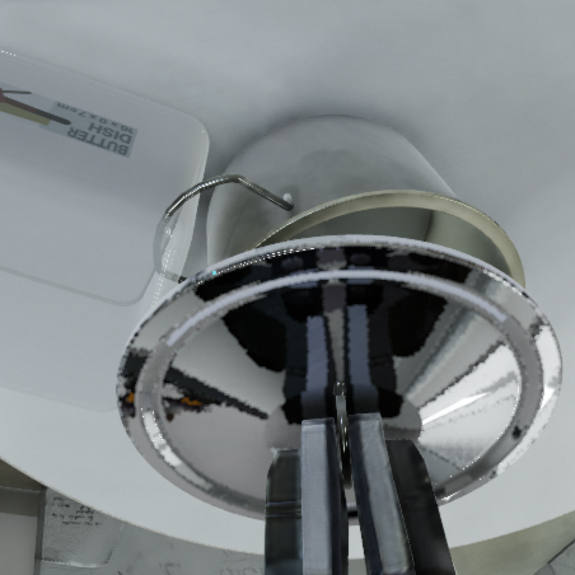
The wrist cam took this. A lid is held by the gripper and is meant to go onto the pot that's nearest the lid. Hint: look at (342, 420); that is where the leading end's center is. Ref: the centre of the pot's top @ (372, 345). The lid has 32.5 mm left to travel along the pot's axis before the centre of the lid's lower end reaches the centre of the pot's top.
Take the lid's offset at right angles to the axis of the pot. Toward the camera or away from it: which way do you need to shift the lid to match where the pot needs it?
Away
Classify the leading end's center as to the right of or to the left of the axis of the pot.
Left
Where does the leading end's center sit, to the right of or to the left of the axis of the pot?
Left
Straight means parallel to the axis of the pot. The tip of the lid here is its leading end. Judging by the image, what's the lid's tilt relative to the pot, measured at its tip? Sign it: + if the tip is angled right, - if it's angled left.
9°
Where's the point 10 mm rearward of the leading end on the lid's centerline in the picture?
(345, 457)
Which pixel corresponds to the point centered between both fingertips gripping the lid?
(344, 440)
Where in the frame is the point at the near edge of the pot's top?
(330, 203)
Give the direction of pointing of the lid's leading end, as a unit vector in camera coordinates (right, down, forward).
[-0.06, -0.59, 0.81]
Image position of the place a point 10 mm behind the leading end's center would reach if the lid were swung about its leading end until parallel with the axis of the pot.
(353, 456)
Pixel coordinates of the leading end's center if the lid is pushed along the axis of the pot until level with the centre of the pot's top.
(314, 325)
